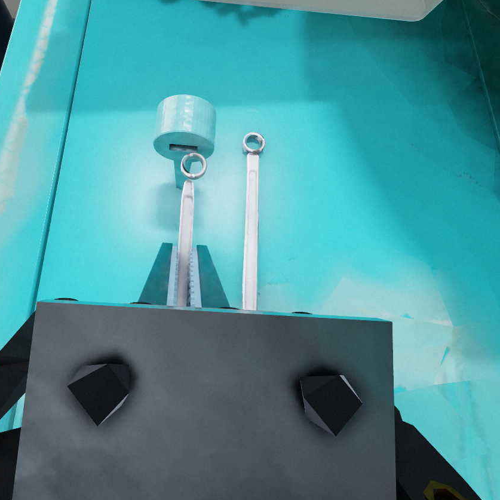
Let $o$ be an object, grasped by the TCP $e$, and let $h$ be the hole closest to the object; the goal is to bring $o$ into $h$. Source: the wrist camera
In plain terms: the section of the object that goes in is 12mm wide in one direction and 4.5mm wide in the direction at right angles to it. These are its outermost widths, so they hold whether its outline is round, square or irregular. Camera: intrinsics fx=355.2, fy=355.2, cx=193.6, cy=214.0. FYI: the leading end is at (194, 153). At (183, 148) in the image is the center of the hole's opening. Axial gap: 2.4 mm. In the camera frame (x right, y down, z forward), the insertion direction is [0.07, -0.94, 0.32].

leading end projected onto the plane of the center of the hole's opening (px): (194, 149)
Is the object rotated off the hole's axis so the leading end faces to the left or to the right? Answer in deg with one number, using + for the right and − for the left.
-1
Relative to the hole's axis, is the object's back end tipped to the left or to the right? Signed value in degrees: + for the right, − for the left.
1
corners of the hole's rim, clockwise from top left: (169, 143), (198, 146), (197, 152), (169, 150)
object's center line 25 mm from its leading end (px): (191, 205)
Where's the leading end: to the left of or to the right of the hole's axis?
right
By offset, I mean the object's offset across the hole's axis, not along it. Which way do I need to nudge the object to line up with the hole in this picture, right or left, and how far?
Left, 5.3 mm
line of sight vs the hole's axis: 61°
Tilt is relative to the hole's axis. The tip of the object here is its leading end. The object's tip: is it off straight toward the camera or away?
Toward, by 8°.
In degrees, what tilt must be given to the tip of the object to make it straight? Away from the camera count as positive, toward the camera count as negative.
+8°
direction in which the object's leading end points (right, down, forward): [0.06, -0.98, 0.19]
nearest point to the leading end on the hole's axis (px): (183, 152)
